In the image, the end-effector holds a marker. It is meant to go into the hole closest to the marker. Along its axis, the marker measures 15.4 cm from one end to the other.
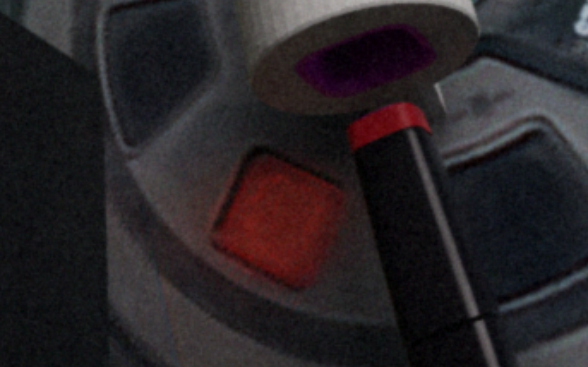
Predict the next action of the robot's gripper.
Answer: Tilt the marker's tail end 4° left and 4° to the near side, pivoting on its leading end. Move the marker 8.5 mm to the near side. Then push it straight in.
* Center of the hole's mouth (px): [367, 62]
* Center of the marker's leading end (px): [383, 117]
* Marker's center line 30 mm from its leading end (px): [440, 290]
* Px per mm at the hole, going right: 6.0
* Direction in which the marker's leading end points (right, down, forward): [-0.32, -0.83, 0.45]
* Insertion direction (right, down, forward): [-0.25, -0.82, 0.52]
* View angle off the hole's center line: 65°
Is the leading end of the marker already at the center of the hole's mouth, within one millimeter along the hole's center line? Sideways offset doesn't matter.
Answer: No
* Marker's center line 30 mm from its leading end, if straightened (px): [427, 292]
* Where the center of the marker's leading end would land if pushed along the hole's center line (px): [375, 82]
